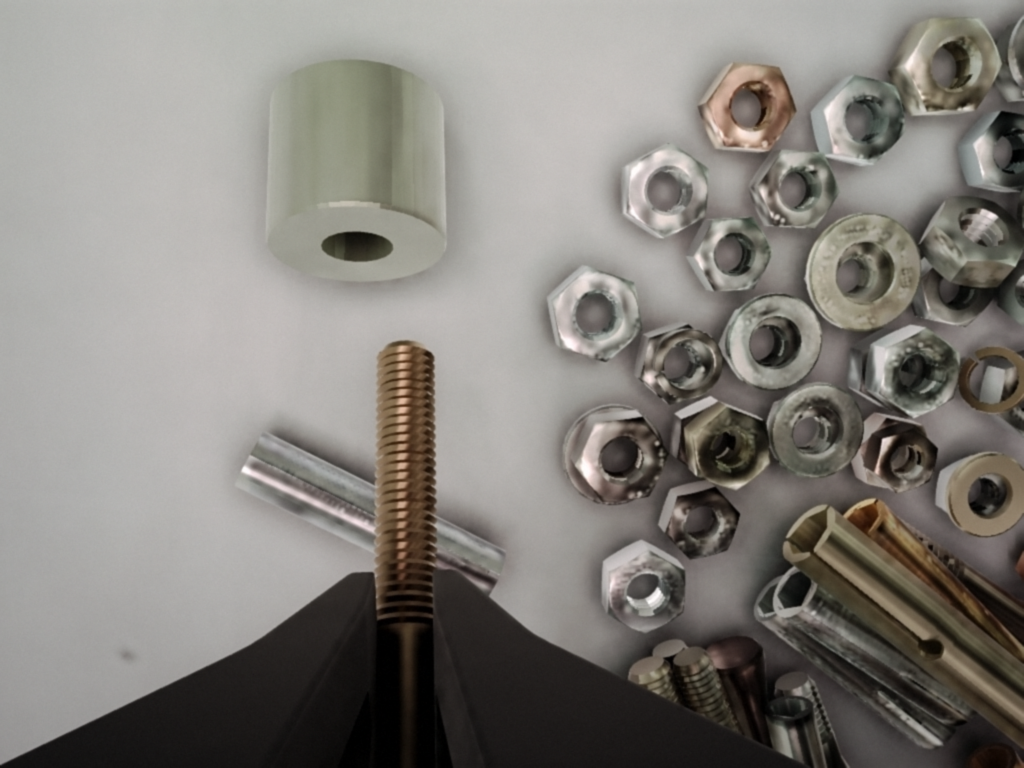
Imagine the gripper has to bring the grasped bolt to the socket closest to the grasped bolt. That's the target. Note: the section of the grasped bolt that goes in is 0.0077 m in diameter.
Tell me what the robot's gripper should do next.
Swing the grasped bolt's rear end 9 degrees further from the camera, pivoting on its leading end. Move the grasped bolt 6.6 mm to the left and 3.3 mm further from the camera. Then push it straight in.
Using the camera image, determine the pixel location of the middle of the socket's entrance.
(357, 247)
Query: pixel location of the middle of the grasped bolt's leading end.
(405, 351)
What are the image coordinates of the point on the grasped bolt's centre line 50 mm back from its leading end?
(405, 747)
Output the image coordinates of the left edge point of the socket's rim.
(320, 246)
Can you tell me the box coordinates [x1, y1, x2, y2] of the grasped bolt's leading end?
[376, 337, 434, 364]
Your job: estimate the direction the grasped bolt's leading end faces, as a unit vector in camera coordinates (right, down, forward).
[-0.05, -0.90, 0.43]
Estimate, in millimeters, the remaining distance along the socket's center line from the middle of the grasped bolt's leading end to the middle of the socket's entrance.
16.7 mm
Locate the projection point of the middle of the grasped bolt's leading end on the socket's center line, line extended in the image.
(356, 359)
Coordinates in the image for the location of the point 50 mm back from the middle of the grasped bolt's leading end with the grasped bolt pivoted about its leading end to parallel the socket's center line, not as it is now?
(409, 748)
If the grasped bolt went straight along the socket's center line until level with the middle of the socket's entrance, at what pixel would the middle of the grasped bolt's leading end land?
(404, 237)
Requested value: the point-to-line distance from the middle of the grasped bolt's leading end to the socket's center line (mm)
7.4 mm
